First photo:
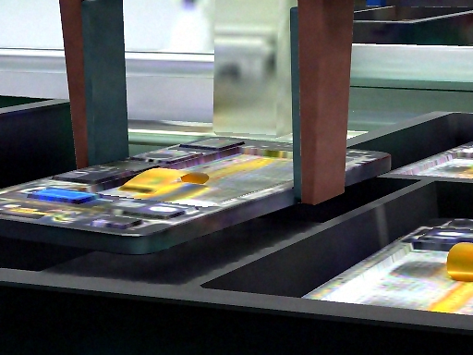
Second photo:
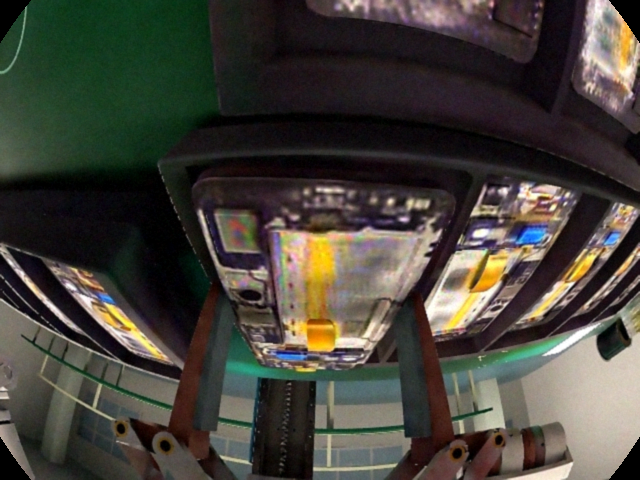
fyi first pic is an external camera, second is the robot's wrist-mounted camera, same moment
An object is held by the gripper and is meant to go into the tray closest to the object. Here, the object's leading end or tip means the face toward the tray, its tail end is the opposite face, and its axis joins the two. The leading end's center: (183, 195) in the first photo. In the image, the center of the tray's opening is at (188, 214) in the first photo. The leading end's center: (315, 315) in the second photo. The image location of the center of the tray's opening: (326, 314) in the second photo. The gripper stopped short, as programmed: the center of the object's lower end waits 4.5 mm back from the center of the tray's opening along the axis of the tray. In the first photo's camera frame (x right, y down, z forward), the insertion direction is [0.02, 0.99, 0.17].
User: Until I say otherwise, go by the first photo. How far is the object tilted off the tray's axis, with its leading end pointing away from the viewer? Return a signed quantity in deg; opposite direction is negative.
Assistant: 1
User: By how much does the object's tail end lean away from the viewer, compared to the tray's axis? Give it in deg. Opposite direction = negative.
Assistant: -1
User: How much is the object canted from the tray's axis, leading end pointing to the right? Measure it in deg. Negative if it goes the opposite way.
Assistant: -1
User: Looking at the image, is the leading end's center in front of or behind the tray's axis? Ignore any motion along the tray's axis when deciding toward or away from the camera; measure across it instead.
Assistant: Behind
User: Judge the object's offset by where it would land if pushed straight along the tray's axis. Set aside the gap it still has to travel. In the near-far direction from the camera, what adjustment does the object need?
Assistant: Move it nearer the camera.
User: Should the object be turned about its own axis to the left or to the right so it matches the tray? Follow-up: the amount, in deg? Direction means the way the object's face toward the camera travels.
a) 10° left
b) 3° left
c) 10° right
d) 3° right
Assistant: d
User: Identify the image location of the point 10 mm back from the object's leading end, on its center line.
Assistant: (183, 164)
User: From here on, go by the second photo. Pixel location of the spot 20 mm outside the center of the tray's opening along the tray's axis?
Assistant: (326, 350)
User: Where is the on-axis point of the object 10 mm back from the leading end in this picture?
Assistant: (314, 333)
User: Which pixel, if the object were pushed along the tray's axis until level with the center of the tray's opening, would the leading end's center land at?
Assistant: (315, 307)
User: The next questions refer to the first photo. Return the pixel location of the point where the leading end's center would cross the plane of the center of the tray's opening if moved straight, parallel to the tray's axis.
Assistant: (184, 209)
